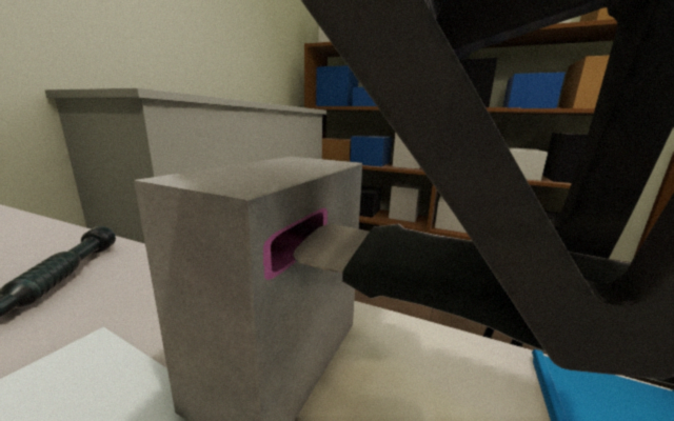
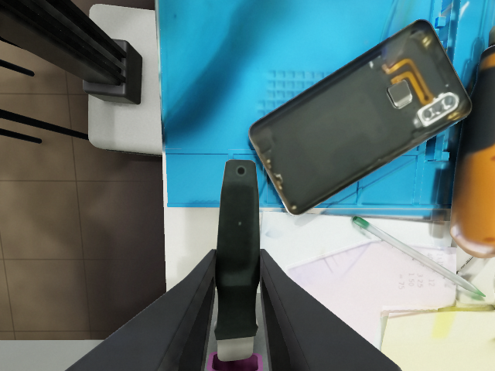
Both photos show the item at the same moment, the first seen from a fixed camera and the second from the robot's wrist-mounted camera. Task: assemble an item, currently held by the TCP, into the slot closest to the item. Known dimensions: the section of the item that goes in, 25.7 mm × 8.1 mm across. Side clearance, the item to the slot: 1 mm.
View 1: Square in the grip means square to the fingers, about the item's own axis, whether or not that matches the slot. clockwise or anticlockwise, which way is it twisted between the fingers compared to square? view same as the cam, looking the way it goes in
anticlockwise
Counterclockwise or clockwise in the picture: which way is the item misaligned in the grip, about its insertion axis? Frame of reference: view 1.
counterclockwise
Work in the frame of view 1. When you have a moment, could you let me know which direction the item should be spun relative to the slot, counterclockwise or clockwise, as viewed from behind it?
Clockwise
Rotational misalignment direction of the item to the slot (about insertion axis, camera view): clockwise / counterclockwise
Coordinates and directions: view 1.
counterclockwise
